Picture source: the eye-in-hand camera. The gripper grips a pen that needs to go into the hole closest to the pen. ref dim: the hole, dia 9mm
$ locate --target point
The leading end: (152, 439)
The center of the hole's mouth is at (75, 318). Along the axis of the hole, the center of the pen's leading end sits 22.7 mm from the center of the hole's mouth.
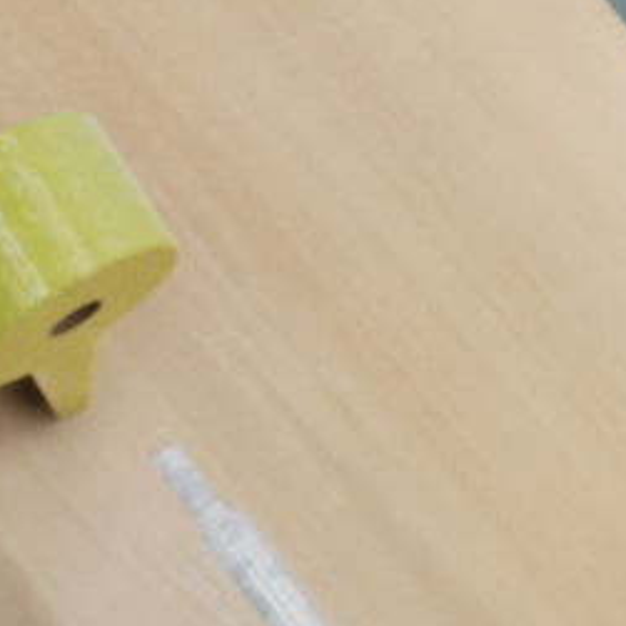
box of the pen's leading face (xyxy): [137, 426, 168, 451]
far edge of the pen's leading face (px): (156, 444)
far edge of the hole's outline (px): (79, 324)
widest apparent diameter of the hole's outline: 59 px
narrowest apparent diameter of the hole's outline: 13 px
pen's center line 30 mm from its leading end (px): (273, 595)
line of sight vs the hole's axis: 77°
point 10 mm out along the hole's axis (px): (109, 371)
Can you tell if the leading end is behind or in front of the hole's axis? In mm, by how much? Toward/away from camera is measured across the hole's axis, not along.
in front, 2 mm
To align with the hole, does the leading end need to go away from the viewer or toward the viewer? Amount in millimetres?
away, 2 mm
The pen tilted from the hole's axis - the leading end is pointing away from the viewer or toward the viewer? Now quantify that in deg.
away, 12°
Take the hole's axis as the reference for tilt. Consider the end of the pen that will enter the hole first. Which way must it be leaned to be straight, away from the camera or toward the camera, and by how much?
Toward the camera, 12°
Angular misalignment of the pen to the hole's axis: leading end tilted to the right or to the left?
left
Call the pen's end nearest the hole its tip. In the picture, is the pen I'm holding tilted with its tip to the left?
Yes
